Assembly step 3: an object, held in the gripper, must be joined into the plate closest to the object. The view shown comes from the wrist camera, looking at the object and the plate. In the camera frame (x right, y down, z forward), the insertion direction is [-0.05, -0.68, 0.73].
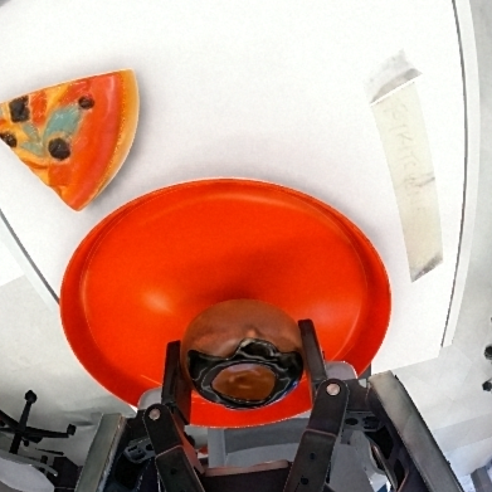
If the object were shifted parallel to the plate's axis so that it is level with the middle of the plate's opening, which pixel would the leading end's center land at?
(241, 330)
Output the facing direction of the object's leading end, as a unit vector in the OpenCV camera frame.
[-0.06, -0.69, 0.72]
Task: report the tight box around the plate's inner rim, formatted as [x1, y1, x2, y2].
[63, 181, 387, 426]
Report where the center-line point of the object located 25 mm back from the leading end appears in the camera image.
(244, 381)
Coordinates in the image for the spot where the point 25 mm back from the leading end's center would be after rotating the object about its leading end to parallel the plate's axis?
(244, 381)
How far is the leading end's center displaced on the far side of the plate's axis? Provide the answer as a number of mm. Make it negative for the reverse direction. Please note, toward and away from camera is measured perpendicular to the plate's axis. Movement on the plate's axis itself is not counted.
-9.6
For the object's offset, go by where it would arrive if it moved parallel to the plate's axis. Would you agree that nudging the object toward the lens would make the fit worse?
Yes
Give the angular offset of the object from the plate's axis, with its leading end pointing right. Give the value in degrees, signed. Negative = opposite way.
0
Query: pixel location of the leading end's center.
(241, 341)
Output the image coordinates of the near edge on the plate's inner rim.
(218, 179)
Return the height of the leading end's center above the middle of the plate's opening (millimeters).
7.9 mm
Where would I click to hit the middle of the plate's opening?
(225, 343)
